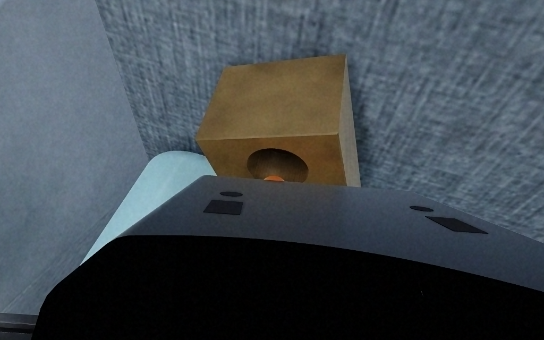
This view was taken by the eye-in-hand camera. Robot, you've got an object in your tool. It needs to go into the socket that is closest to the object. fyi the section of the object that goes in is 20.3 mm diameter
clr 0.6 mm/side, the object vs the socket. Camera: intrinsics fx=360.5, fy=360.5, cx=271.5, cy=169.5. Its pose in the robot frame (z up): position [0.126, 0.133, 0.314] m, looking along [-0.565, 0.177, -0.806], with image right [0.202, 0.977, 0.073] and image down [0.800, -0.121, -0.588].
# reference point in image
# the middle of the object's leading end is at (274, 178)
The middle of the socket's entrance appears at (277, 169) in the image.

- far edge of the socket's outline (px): (273, 186)
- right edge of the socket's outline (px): (308, 175)
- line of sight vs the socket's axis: 54°
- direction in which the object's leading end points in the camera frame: [0.09, -0.79, 0.61]
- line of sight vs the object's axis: 54°
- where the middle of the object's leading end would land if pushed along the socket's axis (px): (275, 175)
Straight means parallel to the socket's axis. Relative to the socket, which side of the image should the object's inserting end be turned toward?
Right
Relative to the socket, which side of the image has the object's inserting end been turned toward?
Left
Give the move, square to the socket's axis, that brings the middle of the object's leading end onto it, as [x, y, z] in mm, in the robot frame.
[0.2, 0.4, 4.1]
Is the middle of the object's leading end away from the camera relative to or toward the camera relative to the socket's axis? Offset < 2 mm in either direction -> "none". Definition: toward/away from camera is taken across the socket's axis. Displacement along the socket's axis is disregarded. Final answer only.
away
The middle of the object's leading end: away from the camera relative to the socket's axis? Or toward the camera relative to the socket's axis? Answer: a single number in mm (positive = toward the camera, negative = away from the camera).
-4
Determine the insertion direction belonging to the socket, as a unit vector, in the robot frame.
[-0.93, 0.38, 0.00]
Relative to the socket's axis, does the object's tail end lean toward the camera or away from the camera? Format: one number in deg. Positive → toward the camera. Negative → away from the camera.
1
